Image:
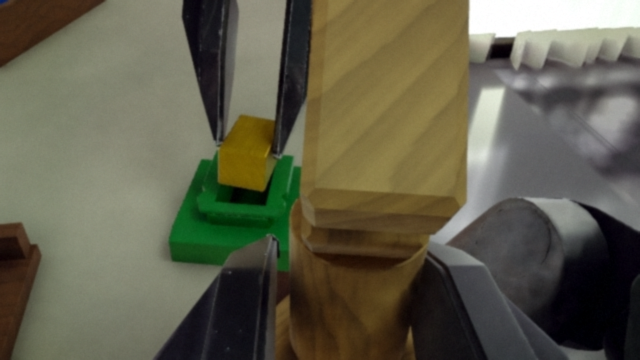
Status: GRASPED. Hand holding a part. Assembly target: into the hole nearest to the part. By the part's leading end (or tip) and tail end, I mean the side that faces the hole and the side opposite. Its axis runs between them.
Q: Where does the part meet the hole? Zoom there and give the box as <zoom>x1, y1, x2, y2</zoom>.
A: <zoom>190, 100, 320, 230</zoom>
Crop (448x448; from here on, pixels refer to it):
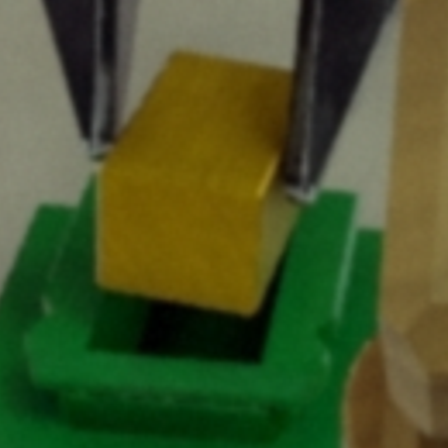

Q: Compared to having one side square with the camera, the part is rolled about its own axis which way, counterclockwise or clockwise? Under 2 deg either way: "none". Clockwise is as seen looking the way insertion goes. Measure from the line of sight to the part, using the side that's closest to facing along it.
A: Clockwise

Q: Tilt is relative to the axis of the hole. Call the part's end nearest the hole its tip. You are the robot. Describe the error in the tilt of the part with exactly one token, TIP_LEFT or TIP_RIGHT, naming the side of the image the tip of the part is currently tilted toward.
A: TIP_LEFT

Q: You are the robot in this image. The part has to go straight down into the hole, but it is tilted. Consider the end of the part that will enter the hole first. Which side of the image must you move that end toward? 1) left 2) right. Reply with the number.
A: 2

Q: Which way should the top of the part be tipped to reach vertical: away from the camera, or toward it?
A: toward

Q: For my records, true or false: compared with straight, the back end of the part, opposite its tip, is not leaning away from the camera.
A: False

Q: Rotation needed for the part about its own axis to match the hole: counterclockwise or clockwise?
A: Counterclockwise

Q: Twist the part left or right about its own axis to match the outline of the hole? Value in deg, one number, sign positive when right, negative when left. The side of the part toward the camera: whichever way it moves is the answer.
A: +5.0

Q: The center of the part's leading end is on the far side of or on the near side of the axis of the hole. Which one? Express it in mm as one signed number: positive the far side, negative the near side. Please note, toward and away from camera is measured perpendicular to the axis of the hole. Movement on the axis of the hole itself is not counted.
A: +1.2

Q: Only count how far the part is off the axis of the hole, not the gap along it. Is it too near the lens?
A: No

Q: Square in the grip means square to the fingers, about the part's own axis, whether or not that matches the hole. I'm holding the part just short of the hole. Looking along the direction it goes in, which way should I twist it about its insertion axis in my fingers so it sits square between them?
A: Counterclockwise

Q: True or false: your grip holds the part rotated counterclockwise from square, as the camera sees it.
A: False

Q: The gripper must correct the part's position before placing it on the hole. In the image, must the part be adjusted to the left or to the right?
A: To the left

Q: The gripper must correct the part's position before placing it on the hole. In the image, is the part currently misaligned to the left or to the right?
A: To the right

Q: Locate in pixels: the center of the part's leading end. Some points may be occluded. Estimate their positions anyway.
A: (208, 236)

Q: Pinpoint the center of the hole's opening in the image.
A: (197, 273)

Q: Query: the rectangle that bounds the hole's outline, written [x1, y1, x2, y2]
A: [82, 190, 300, 366]

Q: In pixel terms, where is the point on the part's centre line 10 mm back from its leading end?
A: (213, 152)

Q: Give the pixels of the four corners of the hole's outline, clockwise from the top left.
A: (140, 190), (300, 202), (262, 366), (82, 352)

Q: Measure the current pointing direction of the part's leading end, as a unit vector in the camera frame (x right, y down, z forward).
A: [-0.12, 0.82, 0.55]

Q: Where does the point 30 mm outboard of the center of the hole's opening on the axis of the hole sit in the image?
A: (184, 18)

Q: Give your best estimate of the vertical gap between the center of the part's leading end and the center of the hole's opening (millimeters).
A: 3.8 mm

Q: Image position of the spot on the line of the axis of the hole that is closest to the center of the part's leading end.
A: (196, 243)

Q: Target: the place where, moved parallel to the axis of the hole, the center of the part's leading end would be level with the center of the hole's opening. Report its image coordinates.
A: (210, 265)
